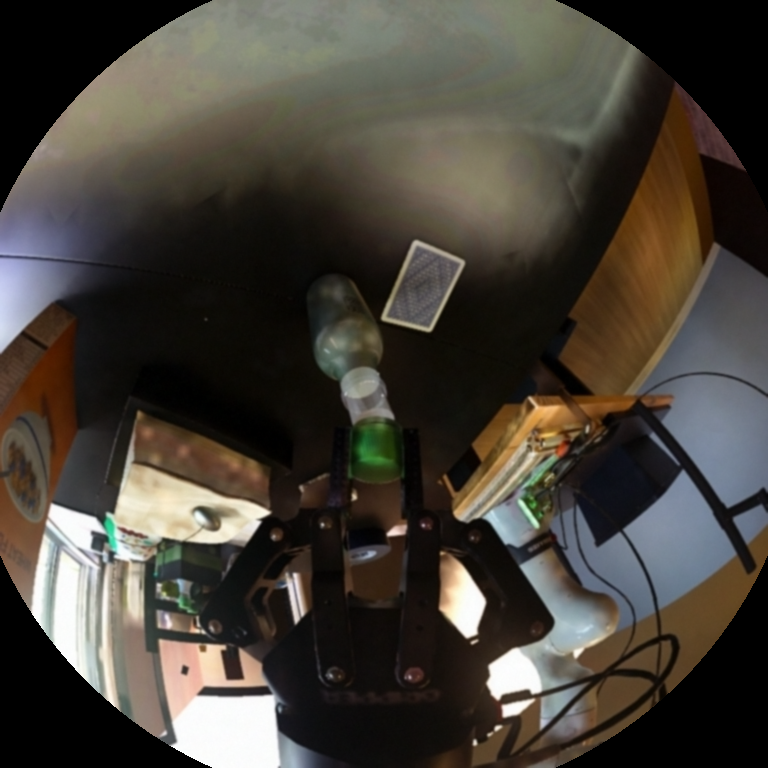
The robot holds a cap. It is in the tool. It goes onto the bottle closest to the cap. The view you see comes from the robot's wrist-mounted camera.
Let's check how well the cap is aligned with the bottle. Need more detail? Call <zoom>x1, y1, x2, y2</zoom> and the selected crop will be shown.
<zoom>330, 390, 440, 500</zoom>
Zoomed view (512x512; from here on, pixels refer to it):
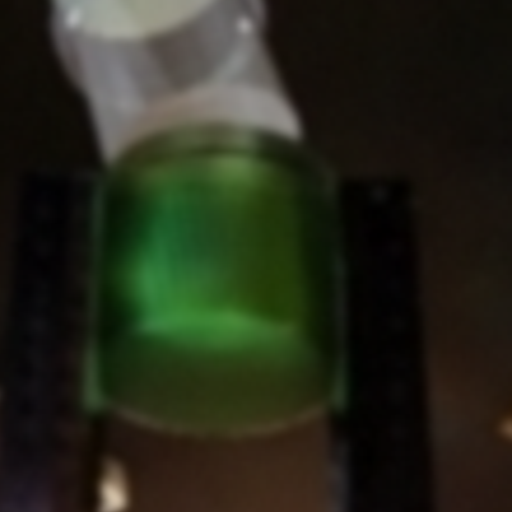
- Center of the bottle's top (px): (206, 155)
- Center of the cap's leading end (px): (219, 194)
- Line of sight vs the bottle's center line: 50 degrees
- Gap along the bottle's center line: 4 mm
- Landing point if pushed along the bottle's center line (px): (210, 168)
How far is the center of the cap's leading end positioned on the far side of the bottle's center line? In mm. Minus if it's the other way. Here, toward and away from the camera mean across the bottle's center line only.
+2
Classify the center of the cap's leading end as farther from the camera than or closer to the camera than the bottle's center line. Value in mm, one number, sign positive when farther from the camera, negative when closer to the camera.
+2
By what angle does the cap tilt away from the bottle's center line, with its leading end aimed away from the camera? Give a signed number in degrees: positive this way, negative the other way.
-1
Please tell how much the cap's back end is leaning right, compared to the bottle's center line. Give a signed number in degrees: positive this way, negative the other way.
-17
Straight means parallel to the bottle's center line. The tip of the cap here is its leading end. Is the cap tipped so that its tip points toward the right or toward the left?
Its tip points toward the right.
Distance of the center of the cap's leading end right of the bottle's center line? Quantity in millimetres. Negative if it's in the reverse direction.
0
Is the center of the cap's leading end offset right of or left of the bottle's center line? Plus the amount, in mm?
0 mm
